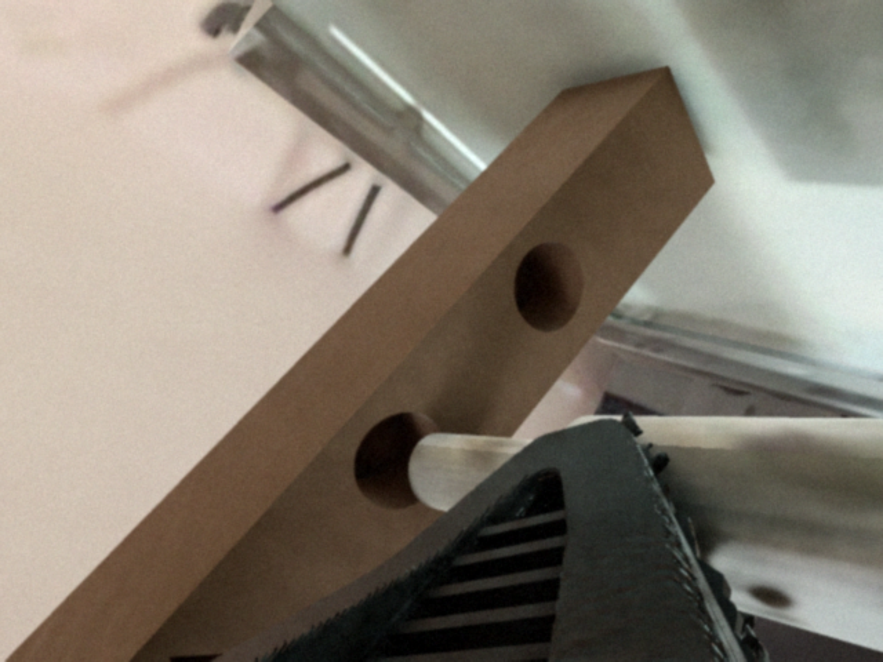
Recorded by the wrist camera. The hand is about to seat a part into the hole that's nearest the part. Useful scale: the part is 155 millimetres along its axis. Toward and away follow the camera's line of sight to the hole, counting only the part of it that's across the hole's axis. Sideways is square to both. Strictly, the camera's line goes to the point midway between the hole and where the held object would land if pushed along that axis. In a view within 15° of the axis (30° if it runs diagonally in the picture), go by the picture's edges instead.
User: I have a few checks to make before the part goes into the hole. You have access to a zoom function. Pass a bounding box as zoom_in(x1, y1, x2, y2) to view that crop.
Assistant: zoom_in(300, 330, 550, 580)
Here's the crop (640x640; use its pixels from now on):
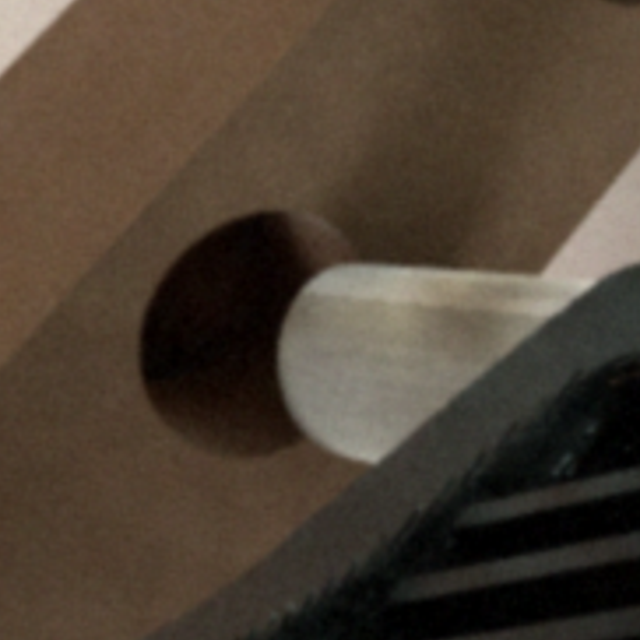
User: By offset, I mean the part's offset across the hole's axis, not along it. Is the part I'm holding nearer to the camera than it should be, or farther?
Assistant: It's farther than it should be.
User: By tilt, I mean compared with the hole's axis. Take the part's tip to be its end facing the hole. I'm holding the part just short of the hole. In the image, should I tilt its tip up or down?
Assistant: Up
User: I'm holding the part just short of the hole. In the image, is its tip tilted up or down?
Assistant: Down
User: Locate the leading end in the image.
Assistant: [354, 360]
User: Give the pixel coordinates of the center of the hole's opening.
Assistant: [259, 336]
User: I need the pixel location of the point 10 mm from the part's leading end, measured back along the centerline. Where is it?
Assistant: [426, 369]
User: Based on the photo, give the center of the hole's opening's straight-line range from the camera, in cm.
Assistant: 13.9 cm
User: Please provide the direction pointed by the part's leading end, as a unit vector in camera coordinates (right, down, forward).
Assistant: [-0.59, 0.10, 0.80]
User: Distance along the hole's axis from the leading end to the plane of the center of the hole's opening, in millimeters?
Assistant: 4.3 mm
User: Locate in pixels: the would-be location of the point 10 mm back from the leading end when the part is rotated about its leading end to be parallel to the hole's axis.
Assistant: [421, 402]
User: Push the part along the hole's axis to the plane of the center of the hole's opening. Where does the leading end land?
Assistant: [328, 343]
